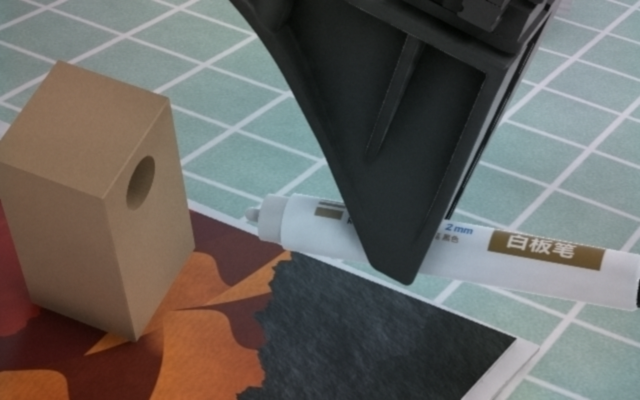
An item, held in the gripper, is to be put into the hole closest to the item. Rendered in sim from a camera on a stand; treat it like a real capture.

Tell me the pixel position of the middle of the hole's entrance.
(140, 183)

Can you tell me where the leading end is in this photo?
(245, 213)

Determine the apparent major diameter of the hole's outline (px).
59 px

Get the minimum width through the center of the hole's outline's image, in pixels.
22 px

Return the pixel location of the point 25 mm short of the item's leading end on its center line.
(331, 228)

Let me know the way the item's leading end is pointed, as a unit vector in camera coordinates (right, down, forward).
[-0.95, -0.17, 0.28]

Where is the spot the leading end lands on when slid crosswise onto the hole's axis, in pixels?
(243, 220)

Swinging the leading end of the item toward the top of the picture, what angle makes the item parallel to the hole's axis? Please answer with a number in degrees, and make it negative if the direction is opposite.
9.1

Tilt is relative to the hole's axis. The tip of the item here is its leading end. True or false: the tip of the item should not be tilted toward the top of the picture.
False

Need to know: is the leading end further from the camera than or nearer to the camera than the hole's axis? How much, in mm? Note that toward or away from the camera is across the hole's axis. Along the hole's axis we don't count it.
Nearer, 0.9 mm
